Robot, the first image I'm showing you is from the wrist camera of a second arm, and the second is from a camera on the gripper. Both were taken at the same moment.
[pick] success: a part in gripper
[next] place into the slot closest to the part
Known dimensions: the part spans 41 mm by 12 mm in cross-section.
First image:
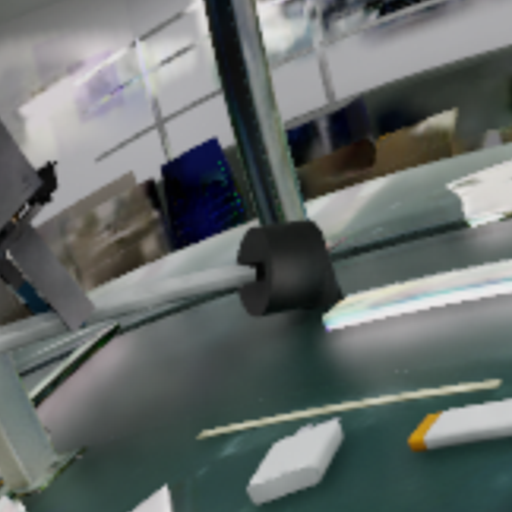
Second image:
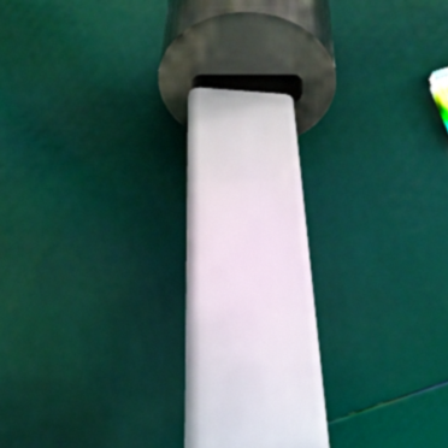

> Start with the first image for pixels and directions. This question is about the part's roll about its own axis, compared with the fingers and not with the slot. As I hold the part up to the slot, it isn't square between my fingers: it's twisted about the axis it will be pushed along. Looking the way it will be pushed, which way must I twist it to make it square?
Counterclockwise

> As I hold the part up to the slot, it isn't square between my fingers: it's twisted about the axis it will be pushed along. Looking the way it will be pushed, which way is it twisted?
Clockwise

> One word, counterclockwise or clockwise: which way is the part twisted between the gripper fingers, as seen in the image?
clockwise

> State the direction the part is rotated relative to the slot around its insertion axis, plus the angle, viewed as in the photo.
clockwise, 9°

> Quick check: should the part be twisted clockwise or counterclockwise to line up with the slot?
counterclockwise

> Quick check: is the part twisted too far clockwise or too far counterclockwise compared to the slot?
clockwise

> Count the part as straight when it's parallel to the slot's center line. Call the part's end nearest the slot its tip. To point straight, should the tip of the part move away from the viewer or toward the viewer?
toward

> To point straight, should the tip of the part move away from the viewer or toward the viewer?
toward

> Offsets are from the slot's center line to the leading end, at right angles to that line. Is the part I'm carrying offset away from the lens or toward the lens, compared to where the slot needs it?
It's offset away from the lens.

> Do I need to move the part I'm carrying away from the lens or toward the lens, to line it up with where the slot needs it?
I need to move it toward the lens.
